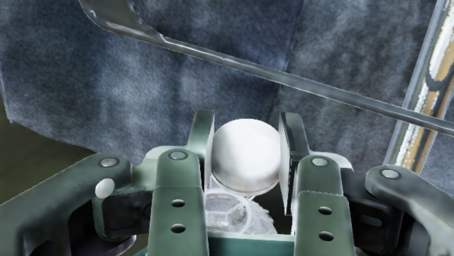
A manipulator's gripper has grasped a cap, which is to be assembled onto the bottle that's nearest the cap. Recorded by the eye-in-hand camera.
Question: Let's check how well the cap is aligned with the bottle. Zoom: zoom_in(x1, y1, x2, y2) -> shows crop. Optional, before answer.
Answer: zoom_in(160, 76, 340, 256)
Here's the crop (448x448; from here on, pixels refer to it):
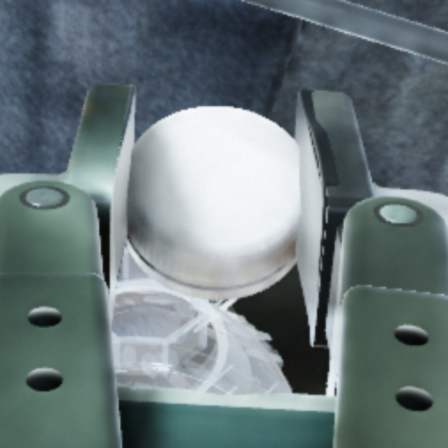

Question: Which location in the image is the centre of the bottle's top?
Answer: [144, 293]

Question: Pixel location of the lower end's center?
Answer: [214, 220]

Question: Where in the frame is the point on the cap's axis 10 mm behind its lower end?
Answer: [217, 181]

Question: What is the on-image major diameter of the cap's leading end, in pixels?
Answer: 185 px

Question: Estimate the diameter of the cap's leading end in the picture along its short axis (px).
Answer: 152 px

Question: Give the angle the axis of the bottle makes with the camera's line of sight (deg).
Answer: 42°

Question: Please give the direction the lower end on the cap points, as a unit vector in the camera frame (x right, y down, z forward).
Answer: [0.00, 0.63, 0.77]

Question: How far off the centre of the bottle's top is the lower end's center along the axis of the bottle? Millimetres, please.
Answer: 22.1 mm

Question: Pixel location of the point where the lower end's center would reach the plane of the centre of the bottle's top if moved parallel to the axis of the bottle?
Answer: [208, 315]

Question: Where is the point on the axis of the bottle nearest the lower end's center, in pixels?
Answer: [145, 198]

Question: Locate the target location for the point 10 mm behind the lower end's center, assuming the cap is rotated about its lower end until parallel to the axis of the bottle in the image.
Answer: [217, 172]

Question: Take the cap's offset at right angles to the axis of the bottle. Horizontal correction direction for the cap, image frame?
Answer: left

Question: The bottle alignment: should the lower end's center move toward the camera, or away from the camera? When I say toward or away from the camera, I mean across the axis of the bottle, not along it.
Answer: away

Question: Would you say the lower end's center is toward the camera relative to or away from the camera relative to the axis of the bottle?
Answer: toward

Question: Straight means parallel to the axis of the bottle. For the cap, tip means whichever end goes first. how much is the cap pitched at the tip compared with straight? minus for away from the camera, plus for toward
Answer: -11°

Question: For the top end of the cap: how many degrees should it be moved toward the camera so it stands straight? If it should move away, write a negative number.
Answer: -11°
